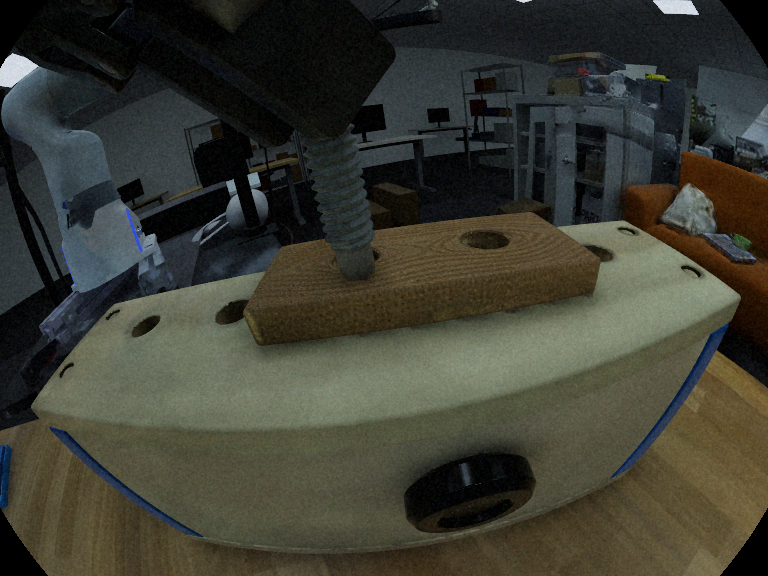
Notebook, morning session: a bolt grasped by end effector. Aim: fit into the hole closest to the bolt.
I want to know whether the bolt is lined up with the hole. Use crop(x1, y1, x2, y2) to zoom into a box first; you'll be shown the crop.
crop(240, 130, 470, 360)
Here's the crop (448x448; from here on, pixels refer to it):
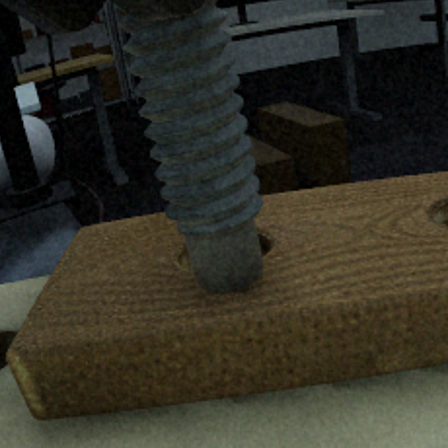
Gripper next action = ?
Swing the bolt's back end 2 degrees to the far side, pivoting on its leading end. Shift the bolt 9.8 mm to the far side. Then slide it straight in.
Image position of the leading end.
(230, 276)
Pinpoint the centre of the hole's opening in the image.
(223, 248)
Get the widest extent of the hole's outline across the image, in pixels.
96 px
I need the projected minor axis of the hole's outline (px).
38 px
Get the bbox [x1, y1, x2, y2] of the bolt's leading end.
[197, 259, 264, 295]
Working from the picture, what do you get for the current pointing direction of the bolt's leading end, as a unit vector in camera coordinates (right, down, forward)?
[0.16, 0.83, 0.54]
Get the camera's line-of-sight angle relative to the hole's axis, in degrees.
66 degrees
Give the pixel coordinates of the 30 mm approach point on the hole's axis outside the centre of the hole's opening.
(182, 29)
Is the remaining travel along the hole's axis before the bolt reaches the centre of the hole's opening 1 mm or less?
Yes
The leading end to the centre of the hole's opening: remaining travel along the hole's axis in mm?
0.4 mm
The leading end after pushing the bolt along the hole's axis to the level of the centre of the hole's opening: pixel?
(231, 279)
